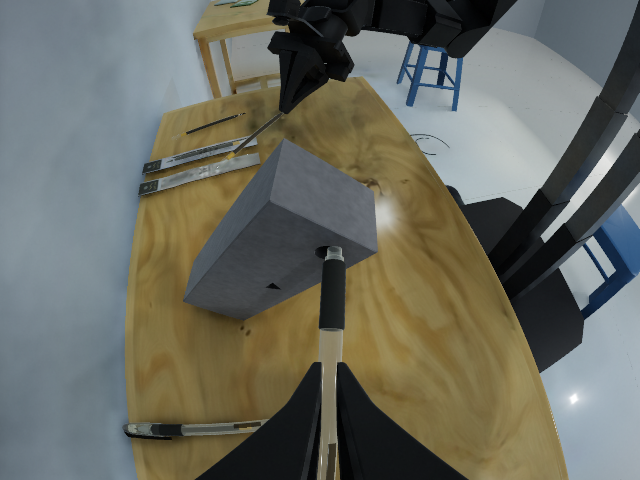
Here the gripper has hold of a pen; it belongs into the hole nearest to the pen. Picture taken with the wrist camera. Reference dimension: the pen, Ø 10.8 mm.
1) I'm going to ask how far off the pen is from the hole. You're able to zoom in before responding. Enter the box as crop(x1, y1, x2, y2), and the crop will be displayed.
crop(270, 220, 420, 370)
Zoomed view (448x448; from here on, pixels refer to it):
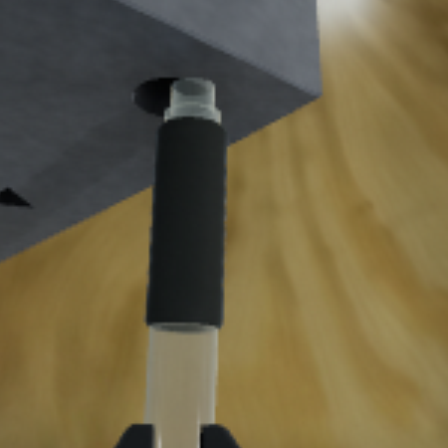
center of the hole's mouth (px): [172, 98]
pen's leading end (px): [193, 86]
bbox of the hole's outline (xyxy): [132, 77, 211, 117]
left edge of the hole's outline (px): [132, 96]
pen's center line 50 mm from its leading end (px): [179, 420]
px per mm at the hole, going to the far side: 3.2
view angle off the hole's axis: 59°
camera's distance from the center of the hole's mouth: 14.0 cm
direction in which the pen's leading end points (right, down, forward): [0.05, -0.90, 0.44]
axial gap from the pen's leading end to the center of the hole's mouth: 1.6 mm
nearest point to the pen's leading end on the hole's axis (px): [171, 106]
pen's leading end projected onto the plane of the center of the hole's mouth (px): [193, 78]
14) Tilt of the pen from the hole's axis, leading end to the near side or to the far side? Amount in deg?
near side, 7°
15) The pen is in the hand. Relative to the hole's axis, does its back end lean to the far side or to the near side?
far side
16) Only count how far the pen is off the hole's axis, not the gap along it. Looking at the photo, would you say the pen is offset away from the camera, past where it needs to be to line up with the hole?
No
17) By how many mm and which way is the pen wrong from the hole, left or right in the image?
3.3 mm right
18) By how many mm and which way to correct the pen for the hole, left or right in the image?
3.3 mm left
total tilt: 7°
